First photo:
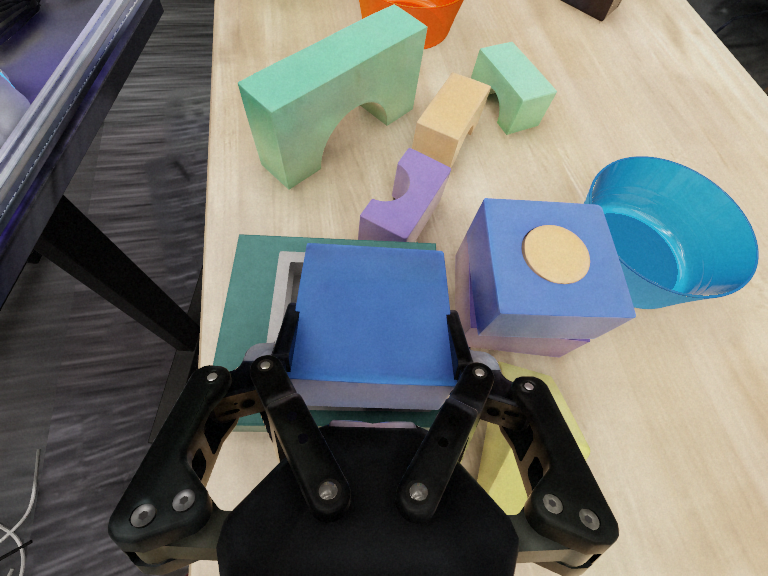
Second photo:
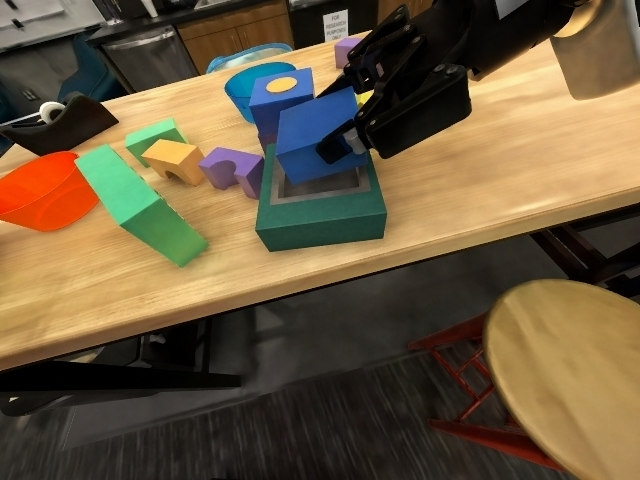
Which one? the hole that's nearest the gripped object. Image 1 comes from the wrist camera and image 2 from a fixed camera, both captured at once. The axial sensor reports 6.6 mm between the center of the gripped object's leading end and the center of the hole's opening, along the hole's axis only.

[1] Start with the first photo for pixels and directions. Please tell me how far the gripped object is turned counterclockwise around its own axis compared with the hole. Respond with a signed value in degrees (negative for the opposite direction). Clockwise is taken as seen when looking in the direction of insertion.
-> -1
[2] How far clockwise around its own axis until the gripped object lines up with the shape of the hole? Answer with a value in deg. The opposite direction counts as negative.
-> -1
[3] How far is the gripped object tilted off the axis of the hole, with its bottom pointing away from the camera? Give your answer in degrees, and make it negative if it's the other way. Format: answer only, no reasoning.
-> -10
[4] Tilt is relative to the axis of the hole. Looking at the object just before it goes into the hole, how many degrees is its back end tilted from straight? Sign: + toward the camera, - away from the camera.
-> -10°
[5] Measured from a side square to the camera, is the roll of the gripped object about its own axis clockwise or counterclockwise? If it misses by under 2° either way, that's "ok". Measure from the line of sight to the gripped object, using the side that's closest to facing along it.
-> Counterclockwise
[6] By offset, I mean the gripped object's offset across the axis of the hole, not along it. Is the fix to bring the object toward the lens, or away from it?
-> Away from the lens, 10.9 mm.
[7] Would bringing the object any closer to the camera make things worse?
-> Yes
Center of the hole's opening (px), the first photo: (351, 324)
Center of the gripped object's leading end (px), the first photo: (370, 340)
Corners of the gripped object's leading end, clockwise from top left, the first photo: (311, 282), (431, 288), (441, 410), (293, 406)
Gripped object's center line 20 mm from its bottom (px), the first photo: (372, 323)
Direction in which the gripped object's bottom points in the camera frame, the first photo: [-0.08, 0.57, 0.82]
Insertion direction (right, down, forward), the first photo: [-0.08, 0.43, 0.90]
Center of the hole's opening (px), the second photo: (317, 165)
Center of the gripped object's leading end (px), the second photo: (326, 151)
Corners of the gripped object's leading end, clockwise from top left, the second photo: (294, 141), (358, 120), (368, 164), (292, 185)
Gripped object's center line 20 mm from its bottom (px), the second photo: (320, 134)
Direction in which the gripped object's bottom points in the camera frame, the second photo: [0.31, 0.51, 0.80]
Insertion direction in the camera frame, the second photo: [0.15, 0.54, 0.83]
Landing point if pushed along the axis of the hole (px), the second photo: (327, 157)
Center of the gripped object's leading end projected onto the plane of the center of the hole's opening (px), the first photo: (369, 344)
